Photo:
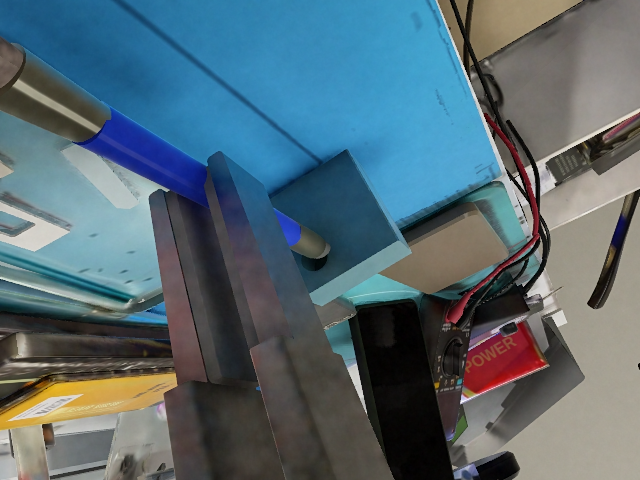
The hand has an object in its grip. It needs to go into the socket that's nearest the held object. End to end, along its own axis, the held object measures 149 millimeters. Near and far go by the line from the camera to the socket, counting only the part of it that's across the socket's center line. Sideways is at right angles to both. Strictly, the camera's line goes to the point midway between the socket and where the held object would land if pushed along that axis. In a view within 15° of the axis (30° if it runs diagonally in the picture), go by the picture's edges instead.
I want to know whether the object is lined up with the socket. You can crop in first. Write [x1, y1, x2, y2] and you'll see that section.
[250, 210, 350, 310]
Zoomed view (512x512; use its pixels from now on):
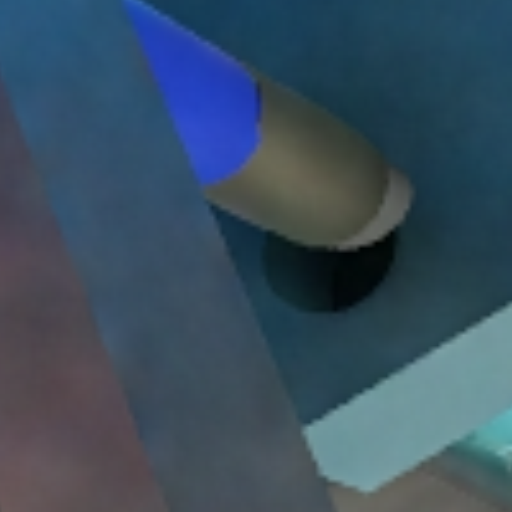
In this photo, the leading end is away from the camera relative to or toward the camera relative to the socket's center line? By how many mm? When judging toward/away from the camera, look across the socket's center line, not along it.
toward, 2 mm
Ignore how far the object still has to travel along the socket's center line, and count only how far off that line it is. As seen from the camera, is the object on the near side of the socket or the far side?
near
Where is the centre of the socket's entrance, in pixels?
[328, 247]
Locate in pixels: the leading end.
[359, 205]
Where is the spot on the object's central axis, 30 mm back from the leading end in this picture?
[183, 108]
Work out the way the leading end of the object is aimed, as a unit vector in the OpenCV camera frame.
[0.37, 0.22, 0.90]
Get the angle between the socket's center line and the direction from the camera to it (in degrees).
26°
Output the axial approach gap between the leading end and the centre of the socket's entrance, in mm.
3 mm
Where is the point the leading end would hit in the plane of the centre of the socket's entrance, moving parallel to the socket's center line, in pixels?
[376, 215]
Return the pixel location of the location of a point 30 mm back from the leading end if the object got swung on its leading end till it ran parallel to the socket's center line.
[179, 100]
